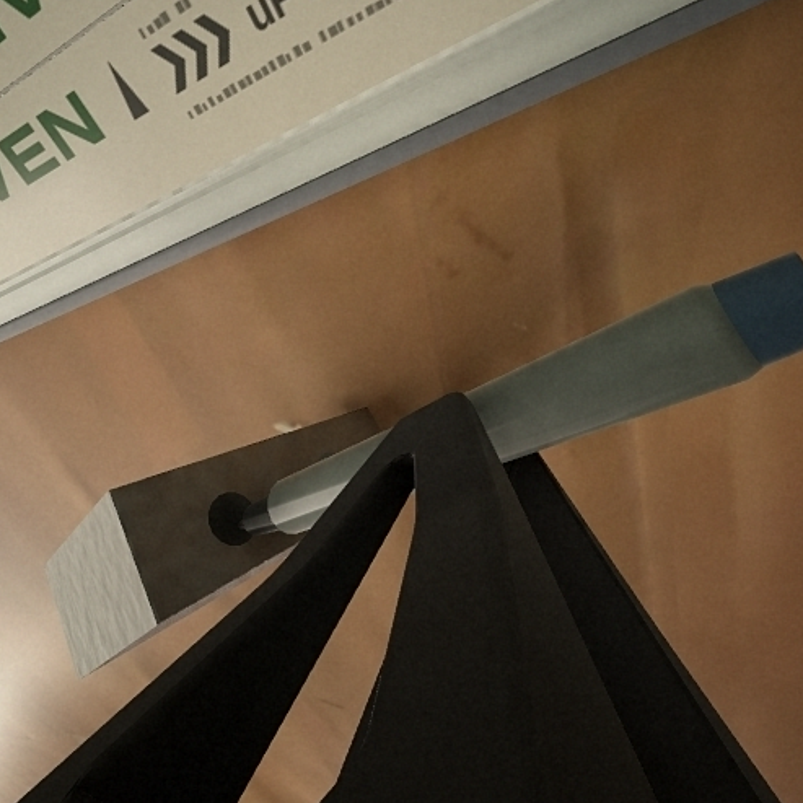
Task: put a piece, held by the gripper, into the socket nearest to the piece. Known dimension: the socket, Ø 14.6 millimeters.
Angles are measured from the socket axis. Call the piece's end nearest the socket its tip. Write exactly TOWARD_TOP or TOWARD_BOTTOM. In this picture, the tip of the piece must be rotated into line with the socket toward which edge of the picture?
TOWARD_BOTTOM
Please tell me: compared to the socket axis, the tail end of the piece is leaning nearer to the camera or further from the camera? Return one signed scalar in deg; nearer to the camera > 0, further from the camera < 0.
5
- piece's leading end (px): (240, 525)
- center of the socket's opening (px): (233, 518)
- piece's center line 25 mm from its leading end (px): (293, 504)
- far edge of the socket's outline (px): (252, 503)
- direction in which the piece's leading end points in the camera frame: [-0.68, 0.45, 0.58]
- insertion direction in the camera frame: [-0.63, 0.60, 0.49]
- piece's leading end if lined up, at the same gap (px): (236, 516)
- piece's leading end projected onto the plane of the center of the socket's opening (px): (237, 527)
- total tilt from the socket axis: 10 deg
